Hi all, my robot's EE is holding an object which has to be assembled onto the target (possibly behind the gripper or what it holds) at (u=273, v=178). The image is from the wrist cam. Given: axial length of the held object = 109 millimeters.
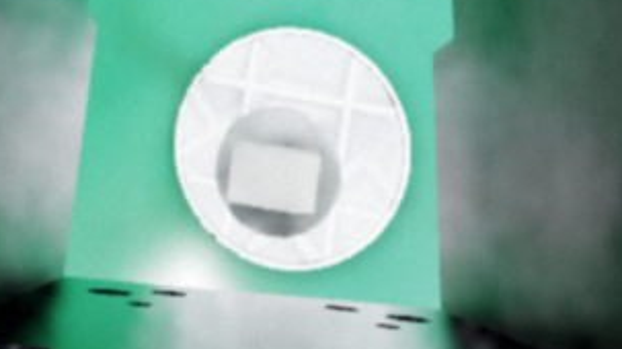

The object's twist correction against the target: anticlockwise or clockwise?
The twist correction is clockwise.

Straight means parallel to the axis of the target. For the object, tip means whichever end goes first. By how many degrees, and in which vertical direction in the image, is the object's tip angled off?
8.0° down

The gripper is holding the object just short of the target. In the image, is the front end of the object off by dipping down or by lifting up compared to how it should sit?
down

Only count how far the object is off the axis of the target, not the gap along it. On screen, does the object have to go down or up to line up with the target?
Down

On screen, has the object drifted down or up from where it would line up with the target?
Up

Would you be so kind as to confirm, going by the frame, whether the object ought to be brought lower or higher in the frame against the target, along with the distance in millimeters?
Lower, 5.1 mm

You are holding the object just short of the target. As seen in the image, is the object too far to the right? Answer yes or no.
No

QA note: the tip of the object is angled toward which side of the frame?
Left
